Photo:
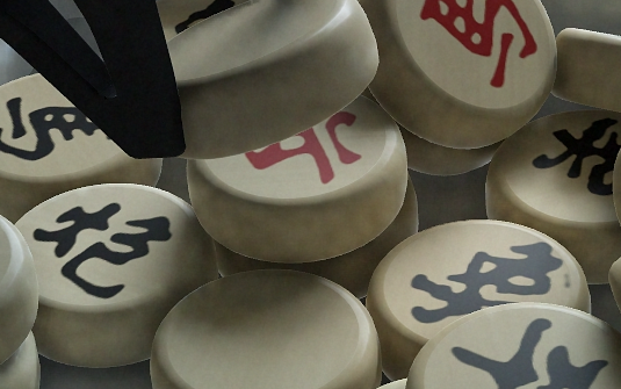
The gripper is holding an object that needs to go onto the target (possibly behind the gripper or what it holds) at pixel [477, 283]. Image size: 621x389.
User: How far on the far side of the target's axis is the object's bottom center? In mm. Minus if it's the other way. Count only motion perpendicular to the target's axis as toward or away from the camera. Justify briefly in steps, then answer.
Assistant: Bottom at (272, 108), target at (477, 283)
Gap along the axis ≈ 44.6 mm
Pushed straight on, it lands at (289, 284)
Its miss has a component of 11.4 px further from the camera
Scale that way ≈ 3.22 px/mm
Offset = 11.4 / 3.22 = 3.5 mm
Final answer: 3.5
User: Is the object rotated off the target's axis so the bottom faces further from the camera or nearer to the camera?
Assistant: Nearer
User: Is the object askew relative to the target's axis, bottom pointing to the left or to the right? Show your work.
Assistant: Bottom at (272, 108)
10 mm back along its center line: (253, 61)
If it were straight, that would be at (268, 65)
The difference has a component of 15.4 px to the left
At about 5.31 px/mm, that's 15.4 / 5.31 = 2.9 mm
Its upper end leans asin(2.9 / 10) = 17° that way, so its bottom points to the right
Final answer: Right
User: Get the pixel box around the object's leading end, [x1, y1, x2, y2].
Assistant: [164, 55, 380, 164]
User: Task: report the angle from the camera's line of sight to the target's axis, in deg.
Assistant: 49°
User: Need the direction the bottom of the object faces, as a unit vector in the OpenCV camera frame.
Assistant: [0.33, 0.85, 0.40]
